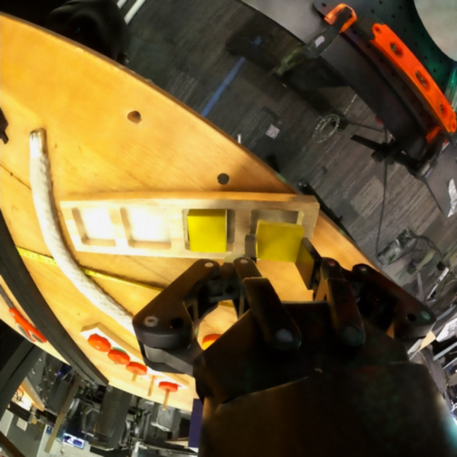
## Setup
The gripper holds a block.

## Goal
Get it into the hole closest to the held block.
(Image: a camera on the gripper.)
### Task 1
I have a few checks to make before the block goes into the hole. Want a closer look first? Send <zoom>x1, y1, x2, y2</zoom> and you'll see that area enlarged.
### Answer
<zoom>210, 180, 310, 280</zoom>
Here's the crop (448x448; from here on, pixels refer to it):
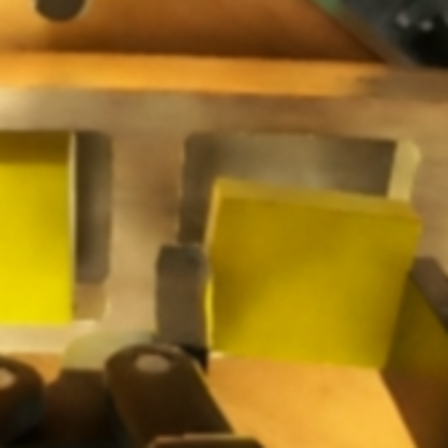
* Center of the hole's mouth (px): (291, 235)
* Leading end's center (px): (297, 262)
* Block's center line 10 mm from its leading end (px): (306, 287)
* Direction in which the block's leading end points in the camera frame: [0.04, -0.34, 0.94]
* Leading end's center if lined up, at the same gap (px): (299, 263)
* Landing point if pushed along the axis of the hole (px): (289, 234)
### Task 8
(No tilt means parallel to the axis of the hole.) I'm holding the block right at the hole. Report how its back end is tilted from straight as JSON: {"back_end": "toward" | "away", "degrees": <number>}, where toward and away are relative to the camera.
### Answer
{"back_end": "toward", "degrees": 11}
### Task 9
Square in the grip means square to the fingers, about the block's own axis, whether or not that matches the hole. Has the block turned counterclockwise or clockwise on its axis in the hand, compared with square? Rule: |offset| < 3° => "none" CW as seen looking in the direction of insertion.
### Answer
Clockwise
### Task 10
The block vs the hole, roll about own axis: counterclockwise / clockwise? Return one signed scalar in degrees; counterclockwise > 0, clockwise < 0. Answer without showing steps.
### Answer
-5
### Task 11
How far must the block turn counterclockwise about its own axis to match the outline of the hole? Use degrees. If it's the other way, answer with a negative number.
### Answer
+5
